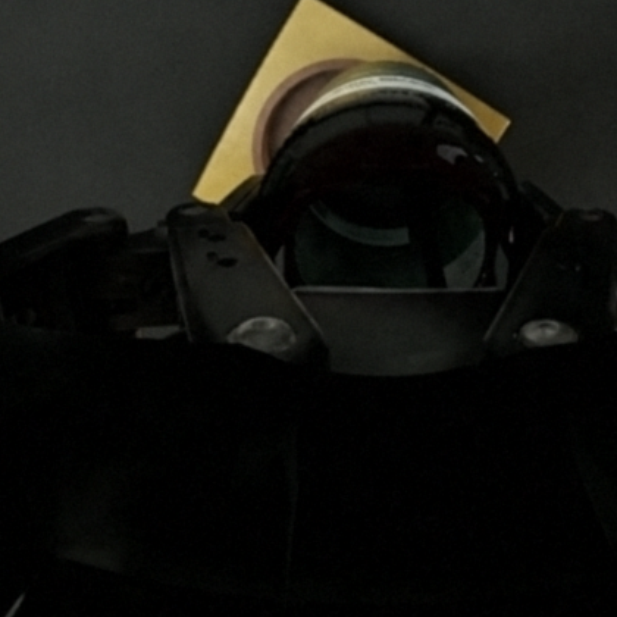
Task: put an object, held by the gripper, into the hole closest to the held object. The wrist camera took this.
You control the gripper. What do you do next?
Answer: Swing the object's back end 5° toward the top of the picture, pivoting on its leading end. Move the object 16.8 mm to the left and 5.2 mm toward the bottom of the picture. Then push it straight in.
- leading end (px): (385, 141)
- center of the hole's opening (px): (343, 153)
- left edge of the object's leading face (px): (307, 142)
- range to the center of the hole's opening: 21.2 cm
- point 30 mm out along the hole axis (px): (337, 169)
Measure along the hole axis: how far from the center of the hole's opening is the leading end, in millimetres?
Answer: Hard to tell when looking along the axis: probably 0 to 9 mm. A side view would help.
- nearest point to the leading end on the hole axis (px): (342, 155)
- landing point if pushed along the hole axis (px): (385, 139)
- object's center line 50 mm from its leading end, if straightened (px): (386, 169)
